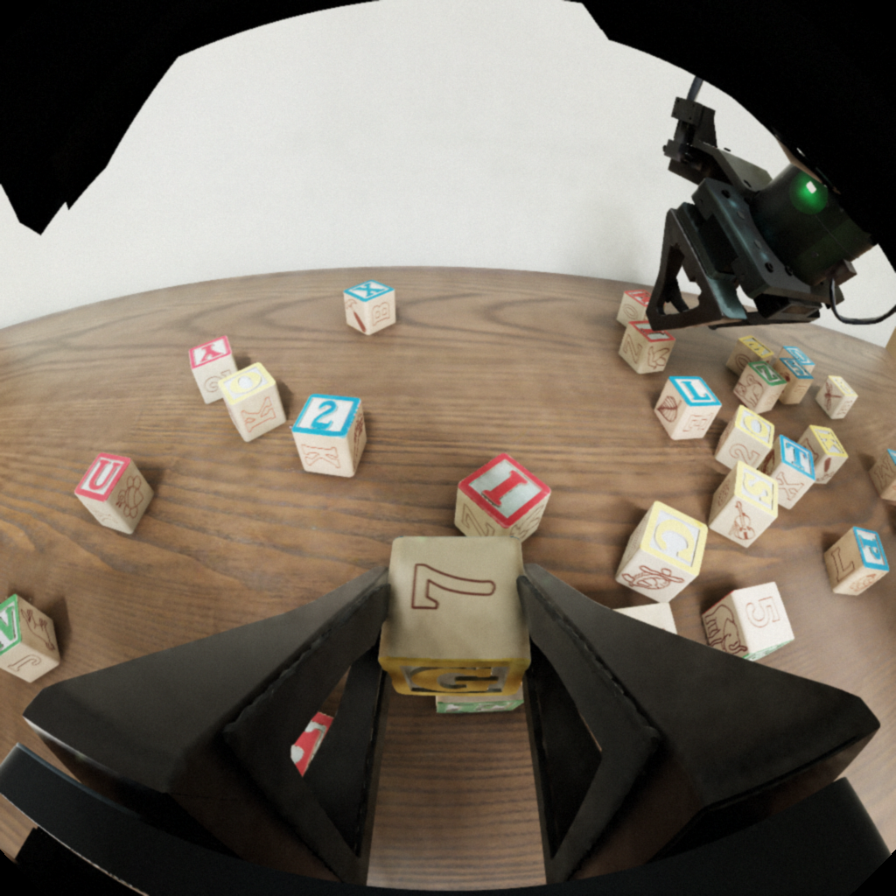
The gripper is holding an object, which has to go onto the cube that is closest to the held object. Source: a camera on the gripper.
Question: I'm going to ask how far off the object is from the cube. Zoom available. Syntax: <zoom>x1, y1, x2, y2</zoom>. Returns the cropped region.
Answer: <zoom>320, 500, 580, 760</zoom>
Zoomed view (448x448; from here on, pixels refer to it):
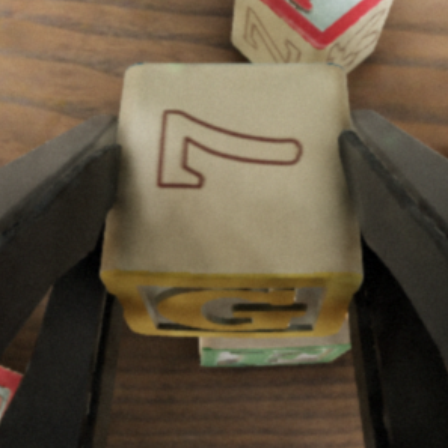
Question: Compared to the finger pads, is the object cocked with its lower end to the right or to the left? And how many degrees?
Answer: 1° left
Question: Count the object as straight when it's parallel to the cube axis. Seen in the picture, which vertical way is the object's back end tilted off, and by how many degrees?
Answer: Up, 5°
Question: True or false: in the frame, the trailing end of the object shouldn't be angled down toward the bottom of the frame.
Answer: False
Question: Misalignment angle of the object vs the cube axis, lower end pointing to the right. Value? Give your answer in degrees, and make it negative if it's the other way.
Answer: 4
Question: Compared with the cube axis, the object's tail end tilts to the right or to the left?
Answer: Left
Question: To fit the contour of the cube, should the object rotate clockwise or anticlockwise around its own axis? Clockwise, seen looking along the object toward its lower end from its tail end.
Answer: Anticlockwise
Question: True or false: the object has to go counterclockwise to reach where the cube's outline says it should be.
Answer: True.
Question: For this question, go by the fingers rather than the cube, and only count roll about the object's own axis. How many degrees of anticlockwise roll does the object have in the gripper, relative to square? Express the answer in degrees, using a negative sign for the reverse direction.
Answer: -1
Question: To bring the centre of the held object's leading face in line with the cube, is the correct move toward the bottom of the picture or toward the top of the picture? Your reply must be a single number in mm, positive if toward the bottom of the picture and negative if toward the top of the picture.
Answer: -2
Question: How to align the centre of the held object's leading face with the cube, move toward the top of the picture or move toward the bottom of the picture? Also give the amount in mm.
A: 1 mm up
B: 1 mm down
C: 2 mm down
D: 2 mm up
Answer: D
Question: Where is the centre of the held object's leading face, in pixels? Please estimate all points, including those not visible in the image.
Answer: [236, 247]
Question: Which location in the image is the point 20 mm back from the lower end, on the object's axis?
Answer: [234, 195]
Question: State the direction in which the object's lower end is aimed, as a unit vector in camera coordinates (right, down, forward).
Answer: [0.04, 0.74, 0.67]
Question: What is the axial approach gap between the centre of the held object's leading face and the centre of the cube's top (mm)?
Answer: 27
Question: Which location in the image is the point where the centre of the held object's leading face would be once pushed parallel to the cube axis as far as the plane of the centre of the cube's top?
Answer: [228, 285]
